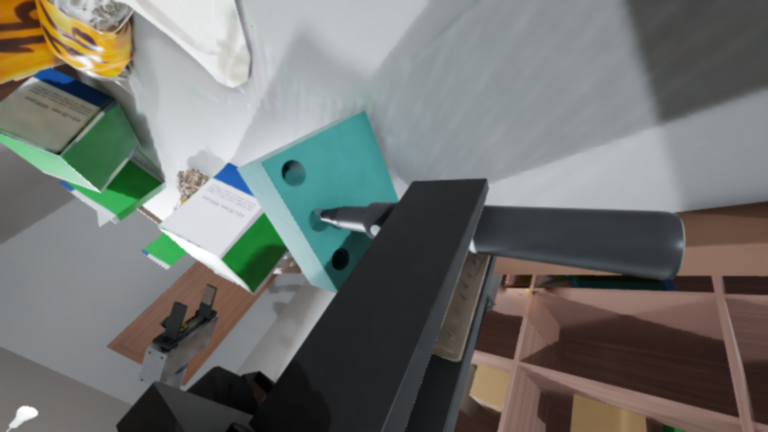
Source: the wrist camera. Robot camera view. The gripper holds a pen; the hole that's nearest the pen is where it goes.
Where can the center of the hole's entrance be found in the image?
(319, 219)
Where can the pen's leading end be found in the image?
(320, 215)
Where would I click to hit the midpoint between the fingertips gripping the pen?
(456, 213)
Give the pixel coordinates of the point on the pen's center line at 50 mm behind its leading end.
(402, 222)
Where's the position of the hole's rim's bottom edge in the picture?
(318, 231)
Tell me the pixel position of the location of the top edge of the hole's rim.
(320, 207)
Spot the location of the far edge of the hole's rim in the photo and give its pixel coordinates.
(329, 220)
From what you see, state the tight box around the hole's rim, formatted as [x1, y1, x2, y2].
[308, 207, 329, 231]
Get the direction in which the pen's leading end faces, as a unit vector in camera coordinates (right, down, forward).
[-0.79, -0.06, 0.61]
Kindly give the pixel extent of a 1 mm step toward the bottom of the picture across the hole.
2.0
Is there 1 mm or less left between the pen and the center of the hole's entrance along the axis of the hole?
yes
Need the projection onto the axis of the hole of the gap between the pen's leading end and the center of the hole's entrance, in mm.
0.5 mm
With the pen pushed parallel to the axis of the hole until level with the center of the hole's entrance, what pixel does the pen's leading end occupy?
(320, 215)
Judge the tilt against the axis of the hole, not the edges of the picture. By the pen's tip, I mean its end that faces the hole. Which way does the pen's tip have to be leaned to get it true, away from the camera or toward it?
Away
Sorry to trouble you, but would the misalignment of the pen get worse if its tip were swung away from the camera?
No
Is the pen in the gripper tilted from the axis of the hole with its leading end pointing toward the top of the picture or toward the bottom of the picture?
up
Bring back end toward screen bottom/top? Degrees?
Toward screen top, 2°
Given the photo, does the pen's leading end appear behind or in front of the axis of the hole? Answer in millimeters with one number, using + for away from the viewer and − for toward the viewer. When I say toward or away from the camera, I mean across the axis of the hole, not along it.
0.4
